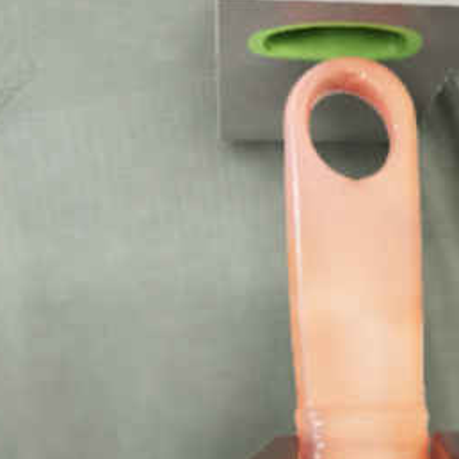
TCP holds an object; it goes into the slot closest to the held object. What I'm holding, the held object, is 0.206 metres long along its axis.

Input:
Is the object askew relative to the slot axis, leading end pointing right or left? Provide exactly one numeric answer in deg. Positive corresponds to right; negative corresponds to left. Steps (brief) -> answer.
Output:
Leading end at x=347, y=64
50 mm back along its center line: x=366, y=325
If it were straight, that would be at x=363, y=327
The difference has a component of 3.2 px right
At about 5.87 px/mm, that's 3.2 / 5.87 = 0.5 mm
Its tail end leans asin(0.5 / 50) = 1° that way, so its leading end points left
So: -1

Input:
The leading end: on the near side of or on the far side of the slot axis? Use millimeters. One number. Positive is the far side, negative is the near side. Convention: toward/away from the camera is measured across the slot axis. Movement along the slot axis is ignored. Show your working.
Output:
Leading end at x=347, y=64, slot at x=336, y=42
Gap along the axis ≈ 2.1 mm
Pushed straight in, it lands at x=346, y=53
Its miss has a component of 11.9 px to the far side
Scale that way ≈ 3.15 px/mm
Offset = 11.9 / 3.15 = 3.8 mm
So: 3.8

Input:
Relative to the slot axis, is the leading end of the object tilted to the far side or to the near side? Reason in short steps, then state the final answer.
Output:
If it were straight, the object would be seen about 59° from end-on
It's seen about 56° from end-on
Its tail end leans 59 - 56 = 3° to the near side, so its leading end points to the far side
So: Far side
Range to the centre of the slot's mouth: 13.3 cm
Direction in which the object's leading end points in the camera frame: [-0.05, -0.97, 0.22]
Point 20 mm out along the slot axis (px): x=341, y=145
